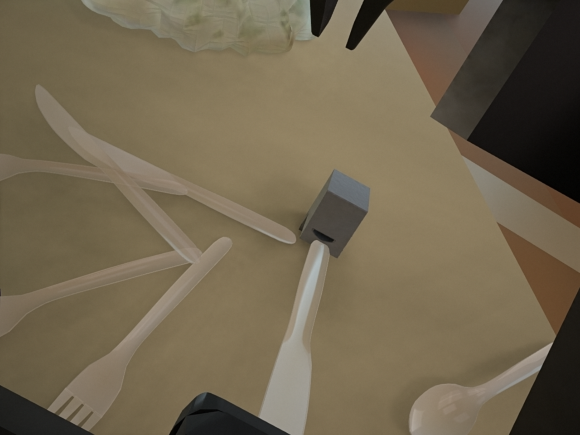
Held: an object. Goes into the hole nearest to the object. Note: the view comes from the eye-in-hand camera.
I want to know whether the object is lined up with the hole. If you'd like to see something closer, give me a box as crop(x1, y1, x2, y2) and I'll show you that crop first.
crop(280, 210, 380, 310)
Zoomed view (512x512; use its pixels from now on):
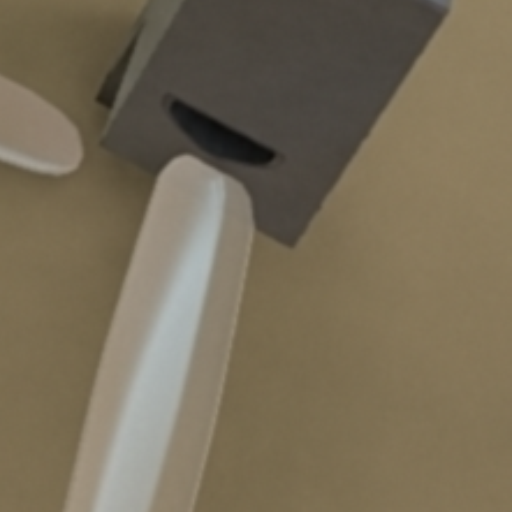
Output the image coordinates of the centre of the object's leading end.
[211, 168]
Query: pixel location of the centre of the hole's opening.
[217, 139]
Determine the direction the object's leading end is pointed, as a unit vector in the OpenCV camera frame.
[0.17, -0.39, 0.91]
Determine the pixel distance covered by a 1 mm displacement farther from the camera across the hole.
7.9
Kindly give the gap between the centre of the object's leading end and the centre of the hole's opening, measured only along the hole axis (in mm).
1 mm
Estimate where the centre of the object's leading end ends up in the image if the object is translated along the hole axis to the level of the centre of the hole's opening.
[212, 166]
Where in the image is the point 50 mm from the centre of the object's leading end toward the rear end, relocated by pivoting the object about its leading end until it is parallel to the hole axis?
[142, 420]
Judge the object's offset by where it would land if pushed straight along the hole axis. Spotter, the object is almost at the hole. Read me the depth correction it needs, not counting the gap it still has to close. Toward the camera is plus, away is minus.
+4 mm
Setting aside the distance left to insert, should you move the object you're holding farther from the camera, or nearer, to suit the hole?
Nearer
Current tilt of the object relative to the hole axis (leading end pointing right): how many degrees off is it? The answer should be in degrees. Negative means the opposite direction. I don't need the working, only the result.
-1
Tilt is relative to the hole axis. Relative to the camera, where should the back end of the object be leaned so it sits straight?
Away from the camera
